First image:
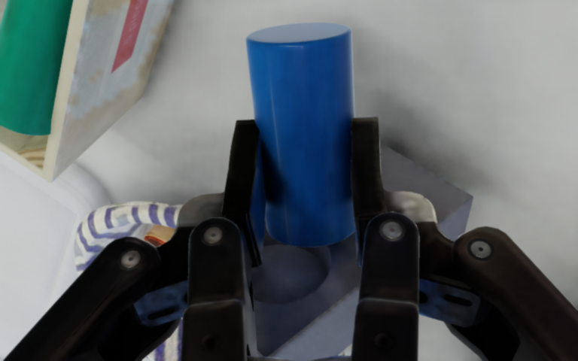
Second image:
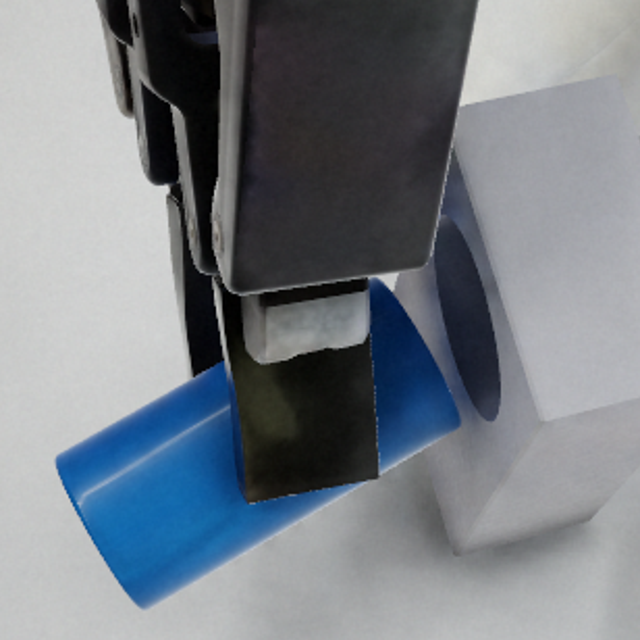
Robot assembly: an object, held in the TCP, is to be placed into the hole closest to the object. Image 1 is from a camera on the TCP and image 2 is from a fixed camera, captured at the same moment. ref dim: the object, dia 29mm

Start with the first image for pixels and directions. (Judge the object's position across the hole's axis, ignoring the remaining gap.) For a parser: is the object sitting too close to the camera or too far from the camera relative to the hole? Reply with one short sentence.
It is too far from the camera.
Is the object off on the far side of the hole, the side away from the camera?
Yes
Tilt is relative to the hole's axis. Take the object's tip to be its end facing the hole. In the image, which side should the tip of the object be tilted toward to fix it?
Left
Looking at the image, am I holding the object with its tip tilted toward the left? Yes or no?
No
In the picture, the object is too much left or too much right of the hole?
Too much right
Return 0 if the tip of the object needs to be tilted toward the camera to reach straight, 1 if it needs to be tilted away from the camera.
1
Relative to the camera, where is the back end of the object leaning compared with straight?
Away from the camera
